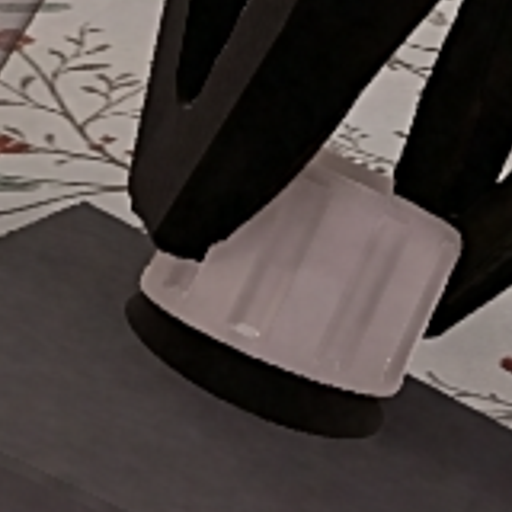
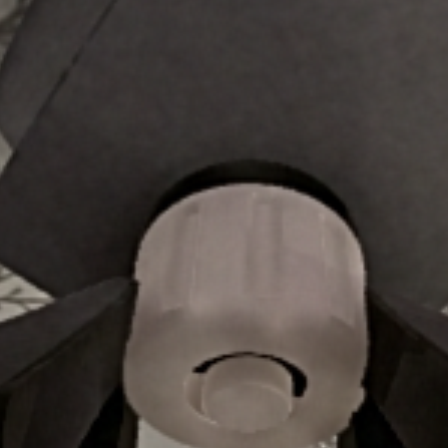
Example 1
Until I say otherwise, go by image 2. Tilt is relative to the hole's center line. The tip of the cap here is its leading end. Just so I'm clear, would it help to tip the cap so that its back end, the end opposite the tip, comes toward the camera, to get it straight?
Yes
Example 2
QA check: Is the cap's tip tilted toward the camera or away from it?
The tip is tilted 9° toward the camera.
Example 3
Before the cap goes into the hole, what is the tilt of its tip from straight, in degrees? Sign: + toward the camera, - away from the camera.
+9°
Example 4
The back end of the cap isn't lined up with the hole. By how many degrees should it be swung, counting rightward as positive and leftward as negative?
+2°
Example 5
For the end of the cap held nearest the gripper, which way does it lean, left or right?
left
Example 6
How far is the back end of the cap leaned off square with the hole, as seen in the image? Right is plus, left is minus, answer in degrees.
-2°
